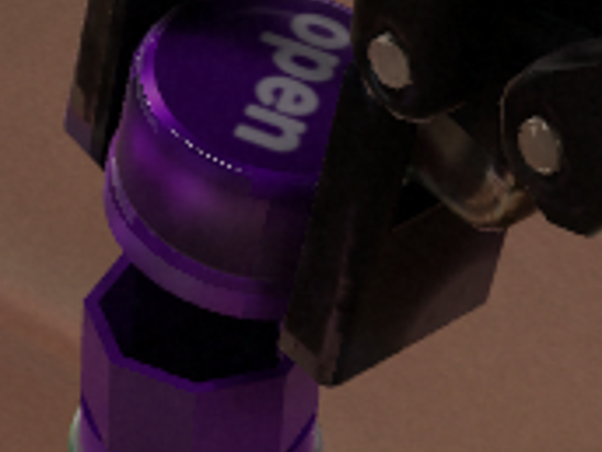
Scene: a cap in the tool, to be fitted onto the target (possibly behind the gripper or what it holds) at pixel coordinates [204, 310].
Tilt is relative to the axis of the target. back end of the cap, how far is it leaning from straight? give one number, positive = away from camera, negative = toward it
-6°

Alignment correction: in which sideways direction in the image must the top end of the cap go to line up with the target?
Left

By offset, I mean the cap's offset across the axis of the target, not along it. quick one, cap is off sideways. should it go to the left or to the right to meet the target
to the left

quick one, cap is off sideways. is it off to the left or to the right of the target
to the right
